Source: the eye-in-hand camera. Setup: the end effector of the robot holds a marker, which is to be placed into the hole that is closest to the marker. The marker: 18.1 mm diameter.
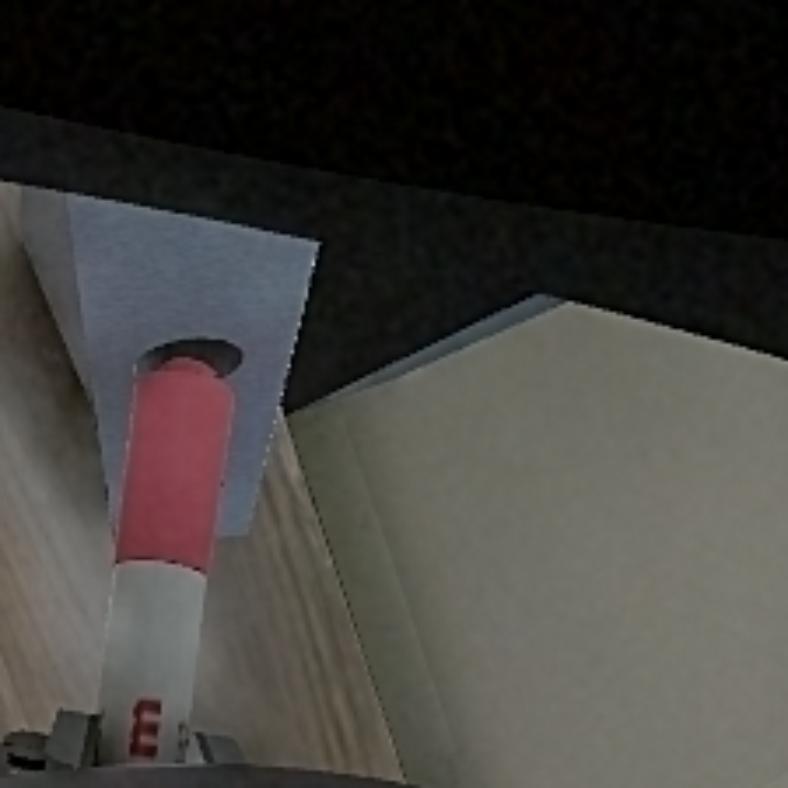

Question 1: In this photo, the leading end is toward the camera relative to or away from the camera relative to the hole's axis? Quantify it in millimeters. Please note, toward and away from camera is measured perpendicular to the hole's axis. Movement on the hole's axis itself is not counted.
toward, 4.3 mm

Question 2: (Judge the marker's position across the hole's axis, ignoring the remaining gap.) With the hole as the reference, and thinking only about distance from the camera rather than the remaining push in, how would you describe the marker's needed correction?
Further from the camera

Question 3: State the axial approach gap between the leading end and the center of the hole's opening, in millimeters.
3.1 mm

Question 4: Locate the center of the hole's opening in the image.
(188, 364)

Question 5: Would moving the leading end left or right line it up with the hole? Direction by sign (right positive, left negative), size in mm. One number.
0.2

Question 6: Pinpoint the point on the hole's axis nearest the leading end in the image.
(190, 378)

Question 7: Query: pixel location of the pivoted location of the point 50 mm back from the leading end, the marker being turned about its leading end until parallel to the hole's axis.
(226, 638)

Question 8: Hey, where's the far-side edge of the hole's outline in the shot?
(191, 386)

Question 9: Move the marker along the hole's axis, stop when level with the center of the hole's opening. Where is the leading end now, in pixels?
(186, 354)

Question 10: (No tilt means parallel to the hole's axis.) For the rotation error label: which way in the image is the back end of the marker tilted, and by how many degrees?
Left, 14°

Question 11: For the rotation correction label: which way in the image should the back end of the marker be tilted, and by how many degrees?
Right, 14°

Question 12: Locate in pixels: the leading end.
(188, 369)

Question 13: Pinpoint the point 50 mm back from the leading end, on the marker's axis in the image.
(152, 639)

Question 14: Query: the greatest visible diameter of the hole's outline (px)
111 px

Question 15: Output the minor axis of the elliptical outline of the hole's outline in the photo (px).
48 px
